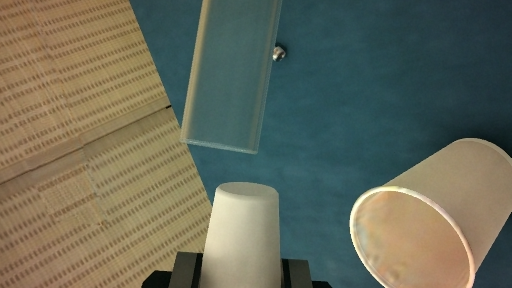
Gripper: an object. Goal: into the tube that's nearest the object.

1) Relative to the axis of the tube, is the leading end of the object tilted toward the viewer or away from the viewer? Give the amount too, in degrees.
10 degrees toward
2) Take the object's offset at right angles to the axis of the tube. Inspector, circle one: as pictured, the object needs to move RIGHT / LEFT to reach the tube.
Left
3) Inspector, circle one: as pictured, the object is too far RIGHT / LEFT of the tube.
Right
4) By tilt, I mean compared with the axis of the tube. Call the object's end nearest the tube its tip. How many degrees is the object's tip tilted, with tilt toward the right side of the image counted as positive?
-5°
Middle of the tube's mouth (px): (218, 148)
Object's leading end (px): (247, 188)
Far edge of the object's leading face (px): (247, 181)
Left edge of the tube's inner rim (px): (183, 142)
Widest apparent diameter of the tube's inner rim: 70 px
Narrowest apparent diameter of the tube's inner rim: 0 px
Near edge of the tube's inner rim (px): (217, 148)
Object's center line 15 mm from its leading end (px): (242, 248)
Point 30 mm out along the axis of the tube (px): (199, 260)
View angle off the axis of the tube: 90 degrees
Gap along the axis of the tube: 8.5 mm
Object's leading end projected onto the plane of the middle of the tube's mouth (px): (253, 154)
